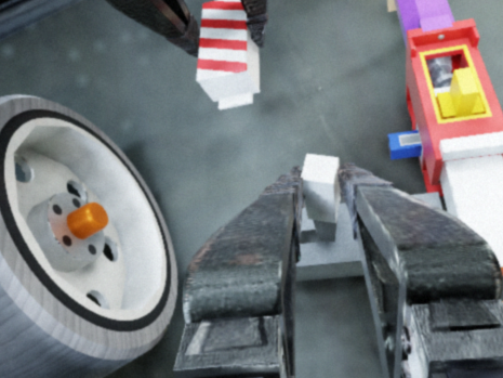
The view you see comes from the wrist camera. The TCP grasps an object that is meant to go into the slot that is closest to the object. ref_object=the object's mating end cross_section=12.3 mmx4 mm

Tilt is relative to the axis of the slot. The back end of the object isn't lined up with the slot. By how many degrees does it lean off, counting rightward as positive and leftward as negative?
+7°
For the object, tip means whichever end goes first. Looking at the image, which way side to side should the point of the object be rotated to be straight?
Right
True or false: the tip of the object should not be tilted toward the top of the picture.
False
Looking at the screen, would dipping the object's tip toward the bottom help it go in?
No
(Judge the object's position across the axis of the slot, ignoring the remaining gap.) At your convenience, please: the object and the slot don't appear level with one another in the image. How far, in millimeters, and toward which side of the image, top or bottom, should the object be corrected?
Toward the top, 1.6 mm
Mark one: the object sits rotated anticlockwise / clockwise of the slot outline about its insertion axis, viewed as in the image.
clockwise
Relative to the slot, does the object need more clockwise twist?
No.
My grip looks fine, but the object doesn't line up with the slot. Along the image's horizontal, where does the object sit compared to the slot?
To the right of it.
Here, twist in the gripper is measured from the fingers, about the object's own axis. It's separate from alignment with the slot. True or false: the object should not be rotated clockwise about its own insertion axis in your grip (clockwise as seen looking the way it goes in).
True
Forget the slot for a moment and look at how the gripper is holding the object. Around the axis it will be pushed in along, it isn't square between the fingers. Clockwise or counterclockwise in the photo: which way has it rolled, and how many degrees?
clockwise, 15 degrees
